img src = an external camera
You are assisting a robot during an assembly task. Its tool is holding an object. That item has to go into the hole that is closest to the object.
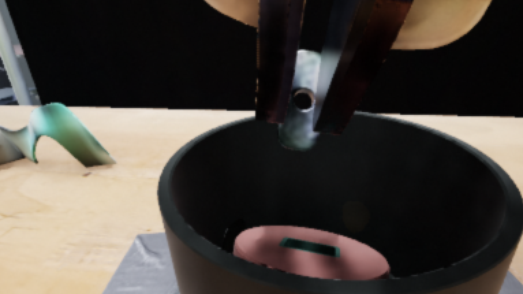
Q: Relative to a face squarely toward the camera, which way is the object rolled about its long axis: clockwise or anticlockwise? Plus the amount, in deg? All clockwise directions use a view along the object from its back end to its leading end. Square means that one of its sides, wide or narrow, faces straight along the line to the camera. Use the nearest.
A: Anticlockwise, 4 deg

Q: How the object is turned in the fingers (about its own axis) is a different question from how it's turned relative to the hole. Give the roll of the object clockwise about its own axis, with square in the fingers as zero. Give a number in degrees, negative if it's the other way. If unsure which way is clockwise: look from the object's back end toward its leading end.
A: +1

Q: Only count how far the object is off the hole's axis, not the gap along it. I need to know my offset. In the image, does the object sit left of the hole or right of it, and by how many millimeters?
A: Left of it, 7.0 mm

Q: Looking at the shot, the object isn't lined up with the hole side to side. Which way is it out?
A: Left

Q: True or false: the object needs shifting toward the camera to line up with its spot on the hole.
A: False

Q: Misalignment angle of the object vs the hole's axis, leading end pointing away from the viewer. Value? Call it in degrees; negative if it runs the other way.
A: -1

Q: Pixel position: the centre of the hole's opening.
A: (310, 246)

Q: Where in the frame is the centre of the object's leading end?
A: (295, 149)

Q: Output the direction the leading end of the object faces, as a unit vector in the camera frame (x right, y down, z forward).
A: [-0.14, 0.99, -0.06]

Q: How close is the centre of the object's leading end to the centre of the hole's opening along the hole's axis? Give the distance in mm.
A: 26.2 mm

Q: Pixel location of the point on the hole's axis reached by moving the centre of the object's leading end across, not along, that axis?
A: (321, 153)
